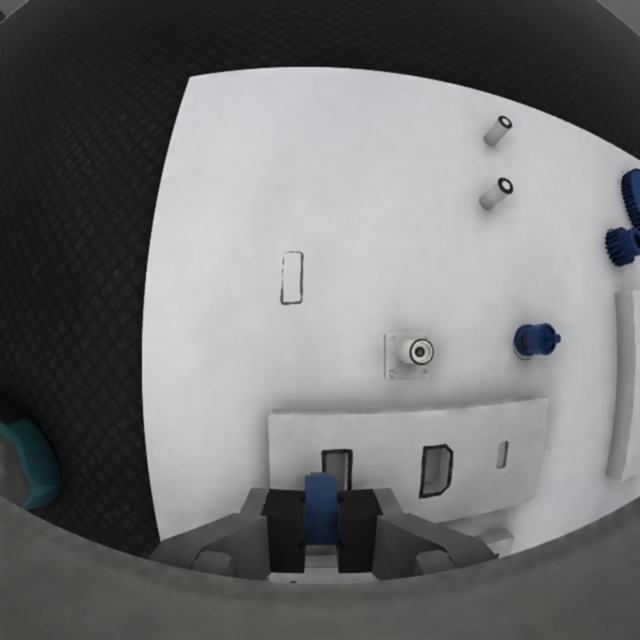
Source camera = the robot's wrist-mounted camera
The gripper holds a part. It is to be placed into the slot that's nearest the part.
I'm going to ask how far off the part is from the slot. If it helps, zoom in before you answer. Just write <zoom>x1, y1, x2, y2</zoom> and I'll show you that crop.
<zoom>200, 420, 360, 580</zoom>
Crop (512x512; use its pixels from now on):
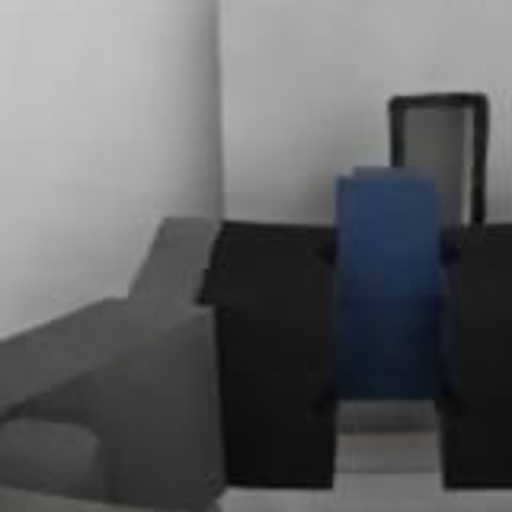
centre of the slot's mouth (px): (438, 187)
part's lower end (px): (383, 249)
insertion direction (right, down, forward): [-0.03, 0.09, 1.00]
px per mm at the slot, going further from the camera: 8.1
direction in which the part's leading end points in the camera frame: [-0.02, 0.23, 0.97]
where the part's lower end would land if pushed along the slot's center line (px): (380, 213)

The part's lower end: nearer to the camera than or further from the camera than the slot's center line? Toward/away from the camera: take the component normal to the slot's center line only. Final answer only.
further

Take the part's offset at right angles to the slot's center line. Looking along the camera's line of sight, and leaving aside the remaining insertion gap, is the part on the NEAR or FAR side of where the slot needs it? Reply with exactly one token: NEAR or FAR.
FAR

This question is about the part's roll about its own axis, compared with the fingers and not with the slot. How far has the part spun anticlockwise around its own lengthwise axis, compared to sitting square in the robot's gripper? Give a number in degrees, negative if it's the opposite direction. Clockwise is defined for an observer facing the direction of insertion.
0

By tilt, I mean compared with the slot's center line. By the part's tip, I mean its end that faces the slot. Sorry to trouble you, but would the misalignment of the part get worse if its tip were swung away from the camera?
Yes
